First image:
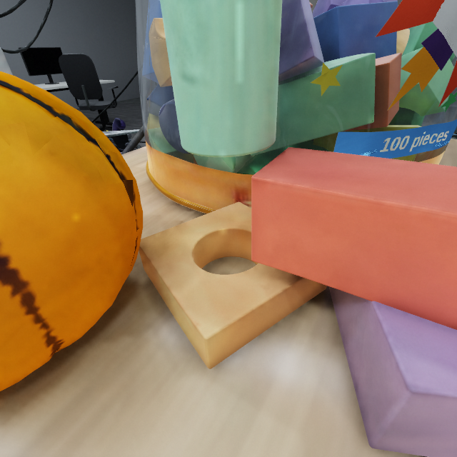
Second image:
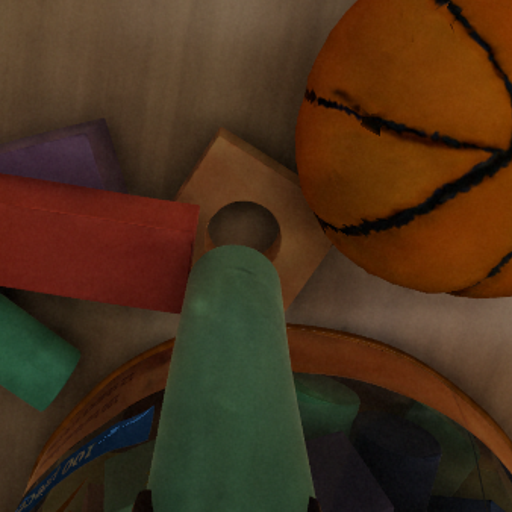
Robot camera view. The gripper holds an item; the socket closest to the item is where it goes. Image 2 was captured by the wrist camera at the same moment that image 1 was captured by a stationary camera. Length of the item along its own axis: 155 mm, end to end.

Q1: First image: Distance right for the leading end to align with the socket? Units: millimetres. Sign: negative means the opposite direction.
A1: -1.6
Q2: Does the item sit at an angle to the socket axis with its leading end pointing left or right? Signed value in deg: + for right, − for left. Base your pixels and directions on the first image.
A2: 1
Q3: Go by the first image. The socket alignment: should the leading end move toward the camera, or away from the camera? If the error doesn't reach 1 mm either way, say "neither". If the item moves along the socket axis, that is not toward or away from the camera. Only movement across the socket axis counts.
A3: Away
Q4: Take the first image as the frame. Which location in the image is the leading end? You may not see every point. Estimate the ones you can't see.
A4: (228, 142)
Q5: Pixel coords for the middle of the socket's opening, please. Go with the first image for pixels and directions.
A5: (229, 249)
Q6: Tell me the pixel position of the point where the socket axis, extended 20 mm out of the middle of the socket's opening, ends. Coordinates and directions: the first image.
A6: (227, 216)
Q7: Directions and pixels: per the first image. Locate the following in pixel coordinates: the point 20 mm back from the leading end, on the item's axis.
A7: (225, 85)
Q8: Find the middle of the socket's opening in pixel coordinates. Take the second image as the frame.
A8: (242, 238)
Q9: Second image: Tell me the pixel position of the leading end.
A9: (233, 287)
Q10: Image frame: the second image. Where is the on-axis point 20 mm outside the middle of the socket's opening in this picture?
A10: (241, 255)
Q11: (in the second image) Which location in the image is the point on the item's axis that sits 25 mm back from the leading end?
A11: (233, 318)
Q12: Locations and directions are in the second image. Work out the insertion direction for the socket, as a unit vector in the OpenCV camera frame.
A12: [0.06, -0.24, 0.97]
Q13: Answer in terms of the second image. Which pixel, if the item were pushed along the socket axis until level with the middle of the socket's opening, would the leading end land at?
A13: (236, 234)
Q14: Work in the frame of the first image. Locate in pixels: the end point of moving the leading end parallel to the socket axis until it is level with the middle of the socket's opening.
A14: (232, 252)
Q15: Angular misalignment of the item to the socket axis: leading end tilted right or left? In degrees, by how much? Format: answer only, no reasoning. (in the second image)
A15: Left, 1°
